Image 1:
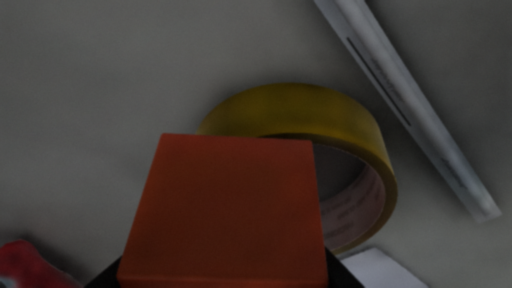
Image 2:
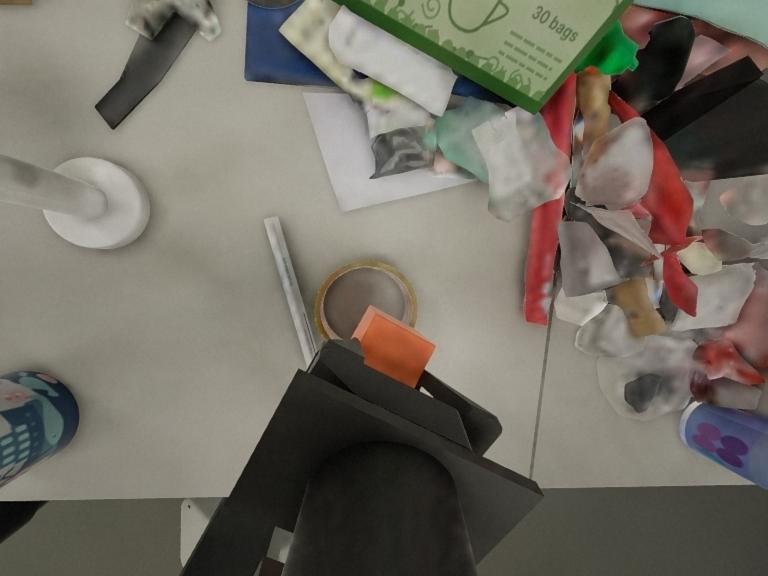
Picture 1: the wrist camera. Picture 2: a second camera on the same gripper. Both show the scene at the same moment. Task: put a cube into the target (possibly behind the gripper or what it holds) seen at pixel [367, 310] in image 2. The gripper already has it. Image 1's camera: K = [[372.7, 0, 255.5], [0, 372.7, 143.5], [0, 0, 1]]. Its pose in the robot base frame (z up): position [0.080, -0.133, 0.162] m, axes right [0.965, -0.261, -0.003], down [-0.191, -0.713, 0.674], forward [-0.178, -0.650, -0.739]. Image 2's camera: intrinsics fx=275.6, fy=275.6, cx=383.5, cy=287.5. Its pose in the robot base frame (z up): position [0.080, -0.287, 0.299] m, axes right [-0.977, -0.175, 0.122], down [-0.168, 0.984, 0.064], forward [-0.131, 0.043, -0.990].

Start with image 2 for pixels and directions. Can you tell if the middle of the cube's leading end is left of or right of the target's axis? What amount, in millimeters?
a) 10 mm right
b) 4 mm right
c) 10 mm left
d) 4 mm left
a
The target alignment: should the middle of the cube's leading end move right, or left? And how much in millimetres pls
10 mm left
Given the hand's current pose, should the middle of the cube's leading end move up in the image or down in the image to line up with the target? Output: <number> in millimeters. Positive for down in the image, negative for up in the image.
-28
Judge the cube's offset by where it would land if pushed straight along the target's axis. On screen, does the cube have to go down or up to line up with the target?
Up
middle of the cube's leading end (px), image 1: [235, 186]
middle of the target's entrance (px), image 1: [288, 211]
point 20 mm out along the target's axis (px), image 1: [292, 254]
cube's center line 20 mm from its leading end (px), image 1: [232, 233]
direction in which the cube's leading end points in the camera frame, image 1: [0.00, -0.68, 0.73]
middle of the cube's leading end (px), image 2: [379, 343]
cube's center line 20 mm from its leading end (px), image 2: [382, 350]
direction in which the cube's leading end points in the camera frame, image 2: [-0.13, -0.06, 0.99]
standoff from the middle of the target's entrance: 5 mm
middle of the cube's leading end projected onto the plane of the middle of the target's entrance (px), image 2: [379, 342]
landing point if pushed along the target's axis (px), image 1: [235, 176]
